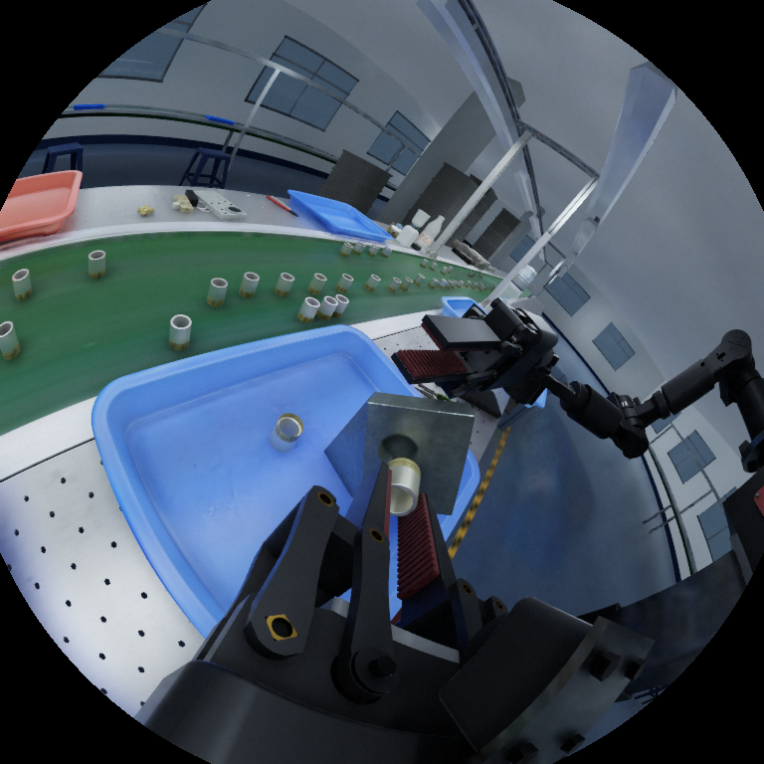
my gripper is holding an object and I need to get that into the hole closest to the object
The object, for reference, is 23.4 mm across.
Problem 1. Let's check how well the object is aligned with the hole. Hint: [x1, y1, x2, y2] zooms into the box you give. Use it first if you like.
[350, 410, 470, 530]
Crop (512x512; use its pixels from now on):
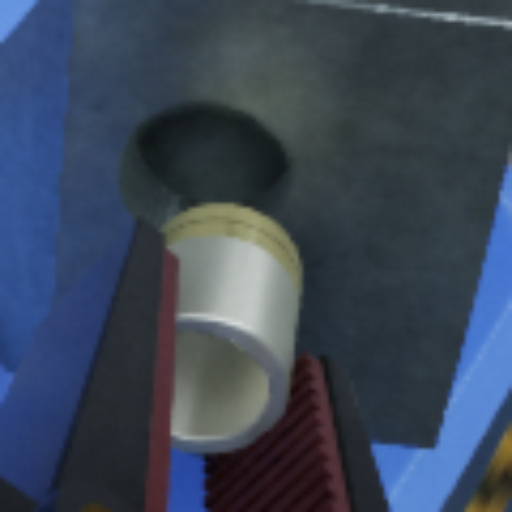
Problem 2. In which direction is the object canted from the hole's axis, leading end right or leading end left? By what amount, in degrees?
0 deg
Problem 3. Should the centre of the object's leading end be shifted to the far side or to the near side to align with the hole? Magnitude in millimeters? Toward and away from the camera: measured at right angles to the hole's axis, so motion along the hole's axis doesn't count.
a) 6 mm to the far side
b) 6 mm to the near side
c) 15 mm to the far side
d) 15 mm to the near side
b
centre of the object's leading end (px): (223, 269)
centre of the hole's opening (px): (204, 181)
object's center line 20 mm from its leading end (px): (207, 345)
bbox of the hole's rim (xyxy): [118, 102, 292, 256]
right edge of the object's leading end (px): (299, 285)
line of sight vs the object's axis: 32 deg
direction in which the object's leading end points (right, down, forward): [0.17, -0.24, 0.96]
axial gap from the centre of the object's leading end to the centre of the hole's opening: 16 mm
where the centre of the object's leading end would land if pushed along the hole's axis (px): (233, 219)
